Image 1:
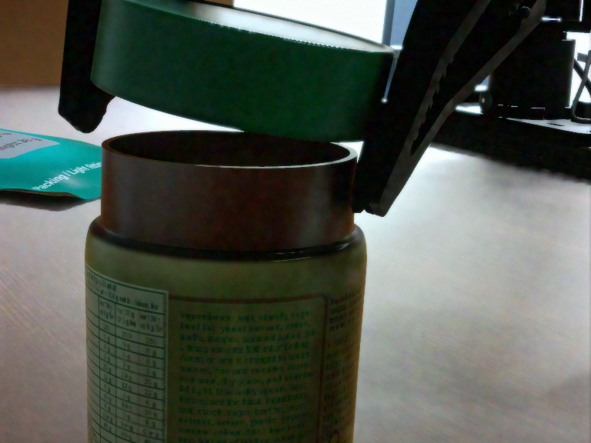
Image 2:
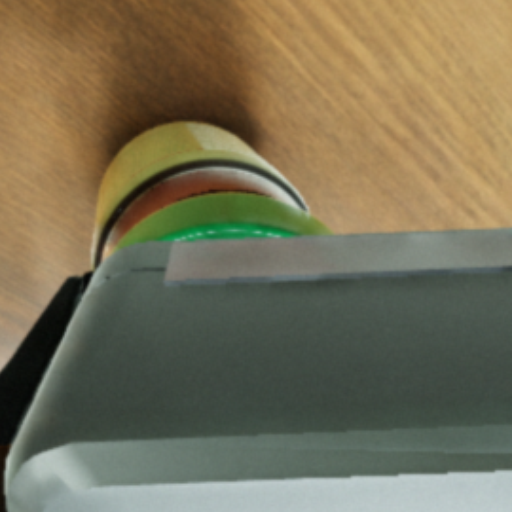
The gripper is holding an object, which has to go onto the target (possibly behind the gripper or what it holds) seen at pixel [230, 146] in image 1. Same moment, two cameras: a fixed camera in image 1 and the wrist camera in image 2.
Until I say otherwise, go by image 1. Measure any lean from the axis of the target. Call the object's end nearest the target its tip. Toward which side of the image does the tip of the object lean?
Left
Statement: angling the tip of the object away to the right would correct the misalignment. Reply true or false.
true
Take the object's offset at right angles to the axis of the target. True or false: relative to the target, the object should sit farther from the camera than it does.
False
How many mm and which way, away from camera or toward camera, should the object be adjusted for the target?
1 mm toward the camera.
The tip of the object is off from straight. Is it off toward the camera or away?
away
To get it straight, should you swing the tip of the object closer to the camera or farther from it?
closer
